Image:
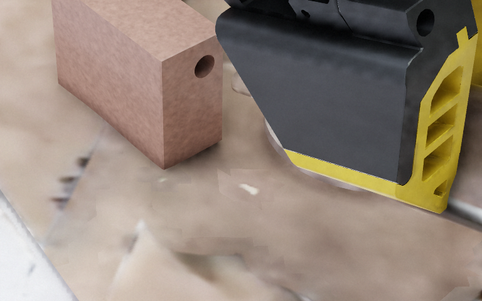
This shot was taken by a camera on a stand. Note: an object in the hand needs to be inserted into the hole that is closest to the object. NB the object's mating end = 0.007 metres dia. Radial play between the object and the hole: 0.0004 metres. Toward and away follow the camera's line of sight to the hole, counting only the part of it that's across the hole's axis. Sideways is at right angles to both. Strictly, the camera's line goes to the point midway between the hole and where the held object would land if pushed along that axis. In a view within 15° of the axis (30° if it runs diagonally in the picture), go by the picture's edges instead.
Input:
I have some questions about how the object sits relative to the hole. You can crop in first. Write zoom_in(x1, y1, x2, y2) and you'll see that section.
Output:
zoom_in(180, 20, 280, 120)
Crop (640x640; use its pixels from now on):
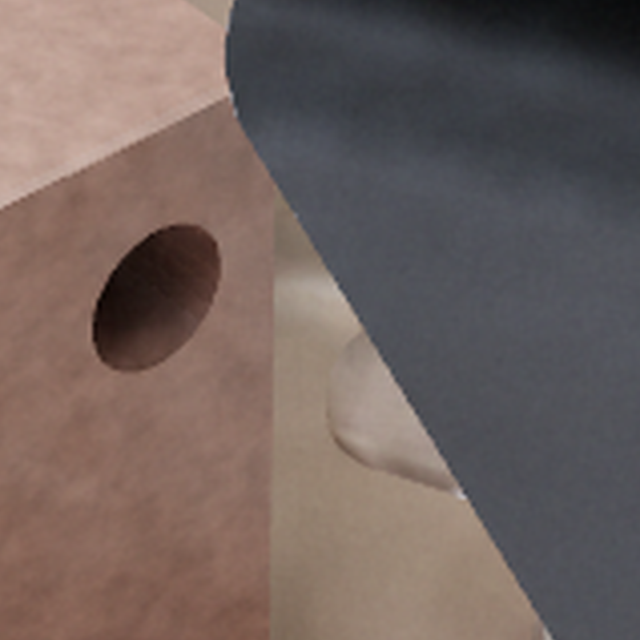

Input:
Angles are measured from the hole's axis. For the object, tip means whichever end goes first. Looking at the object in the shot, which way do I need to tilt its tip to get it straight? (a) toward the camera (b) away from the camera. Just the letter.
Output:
a

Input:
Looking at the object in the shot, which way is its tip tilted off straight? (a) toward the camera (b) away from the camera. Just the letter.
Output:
b

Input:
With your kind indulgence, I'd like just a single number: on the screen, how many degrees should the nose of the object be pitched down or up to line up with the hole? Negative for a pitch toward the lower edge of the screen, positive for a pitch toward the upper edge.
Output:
+14°

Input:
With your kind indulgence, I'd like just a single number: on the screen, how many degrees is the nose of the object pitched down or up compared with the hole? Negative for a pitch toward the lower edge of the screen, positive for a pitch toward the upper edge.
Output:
-14°

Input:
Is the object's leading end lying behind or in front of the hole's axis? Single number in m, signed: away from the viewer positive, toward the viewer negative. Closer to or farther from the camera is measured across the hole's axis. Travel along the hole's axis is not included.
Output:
0.0082
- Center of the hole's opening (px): (156,298)
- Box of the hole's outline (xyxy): [92, 223, 220, 372]
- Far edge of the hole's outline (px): (198,328)
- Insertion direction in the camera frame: [-0.65, -0.51, 0.56]
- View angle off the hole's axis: 53°
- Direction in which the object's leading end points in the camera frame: [-0.70, -0.26, 0.66]
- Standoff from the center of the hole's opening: 0.0071 m
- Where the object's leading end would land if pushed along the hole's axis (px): (276,317)
